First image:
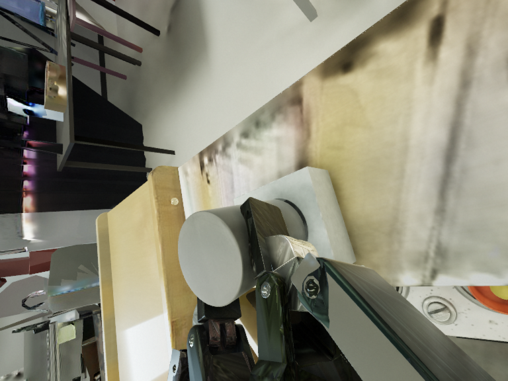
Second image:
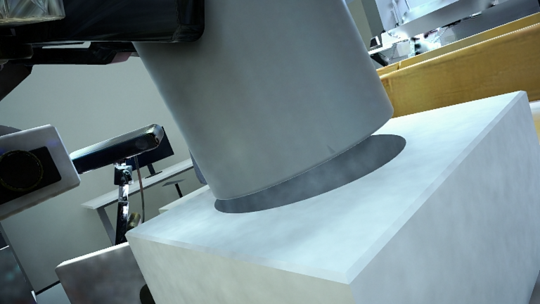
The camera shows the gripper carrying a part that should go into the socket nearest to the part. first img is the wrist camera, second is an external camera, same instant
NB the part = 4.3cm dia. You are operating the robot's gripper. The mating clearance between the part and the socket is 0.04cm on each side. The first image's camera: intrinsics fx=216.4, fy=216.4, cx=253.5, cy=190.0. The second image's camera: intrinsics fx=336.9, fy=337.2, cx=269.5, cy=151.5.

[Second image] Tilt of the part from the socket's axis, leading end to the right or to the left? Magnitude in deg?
right, 7°
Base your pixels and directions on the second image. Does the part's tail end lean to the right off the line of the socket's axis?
no
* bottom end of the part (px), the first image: (275, 230)
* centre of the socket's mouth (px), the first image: (279, 230)
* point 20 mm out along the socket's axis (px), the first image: (260, 234)
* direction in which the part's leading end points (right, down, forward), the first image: [0.59, -0.05, 0.80]
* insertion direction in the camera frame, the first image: [0.67, 0.01, 0.74]
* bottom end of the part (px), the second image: (301, 152)
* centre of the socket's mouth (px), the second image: (305, 168)
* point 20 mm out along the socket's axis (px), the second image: (275, 83)
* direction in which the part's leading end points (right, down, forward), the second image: [0.45, 0.89, 0.11]
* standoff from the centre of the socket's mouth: 3.8 mm
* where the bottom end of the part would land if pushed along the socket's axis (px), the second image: (306, 167)
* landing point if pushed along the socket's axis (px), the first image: (278, 230)
